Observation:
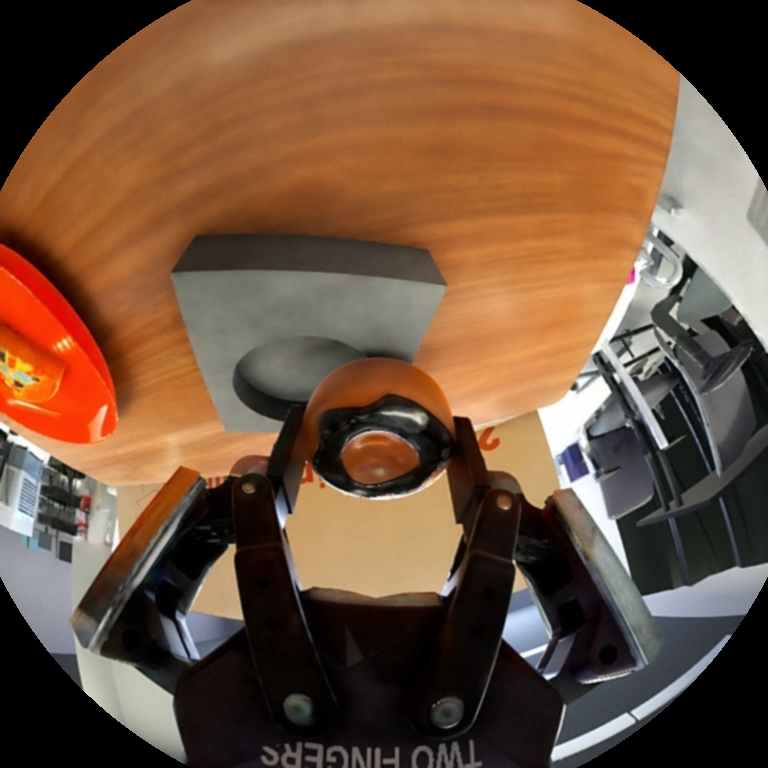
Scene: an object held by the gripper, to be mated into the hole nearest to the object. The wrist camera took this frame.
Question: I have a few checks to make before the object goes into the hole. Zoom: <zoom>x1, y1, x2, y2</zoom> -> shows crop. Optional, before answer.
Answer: <zoom>180, 200, 600, 620</zoom>
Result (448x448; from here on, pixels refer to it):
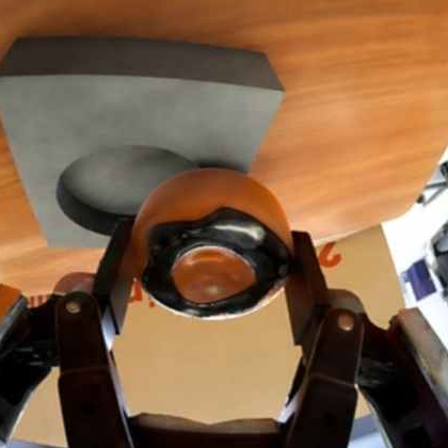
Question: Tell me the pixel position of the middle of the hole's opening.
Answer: (133, 200)
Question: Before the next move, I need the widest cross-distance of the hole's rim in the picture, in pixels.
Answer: 155 px
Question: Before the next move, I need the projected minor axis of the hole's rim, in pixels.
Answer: 93 px
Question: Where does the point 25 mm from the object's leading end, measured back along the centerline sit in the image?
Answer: (210, 275)
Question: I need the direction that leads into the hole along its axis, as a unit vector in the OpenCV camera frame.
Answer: [-0.16, -0.81, 0.57]
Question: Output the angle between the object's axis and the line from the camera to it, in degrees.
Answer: 38.1°
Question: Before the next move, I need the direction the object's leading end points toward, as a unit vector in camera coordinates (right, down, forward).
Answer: [0.01, -0.53, 0.85]
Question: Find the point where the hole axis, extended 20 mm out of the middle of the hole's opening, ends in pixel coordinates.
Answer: (134, 243)
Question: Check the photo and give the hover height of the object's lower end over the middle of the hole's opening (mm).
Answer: 15.6 mm
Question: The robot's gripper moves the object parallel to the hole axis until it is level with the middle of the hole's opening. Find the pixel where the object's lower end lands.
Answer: (206, 199)
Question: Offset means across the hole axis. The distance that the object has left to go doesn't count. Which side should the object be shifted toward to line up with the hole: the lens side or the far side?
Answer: the lens side
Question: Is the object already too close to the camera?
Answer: No
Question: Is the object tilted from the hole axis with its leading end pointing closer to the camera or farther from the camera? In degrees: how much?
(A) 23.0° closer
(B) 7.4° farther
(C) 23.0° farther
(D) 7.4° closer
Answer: C
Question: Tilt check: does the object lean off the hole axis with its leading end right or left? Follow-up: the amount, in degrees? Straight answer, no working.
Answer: Right, 10.6°
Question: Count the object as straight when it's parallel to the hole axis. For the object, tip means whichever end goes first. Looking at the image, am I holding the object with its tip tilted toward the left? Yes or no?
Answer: No
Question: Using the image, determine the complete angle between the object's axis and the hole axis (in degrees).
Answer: 25.2°
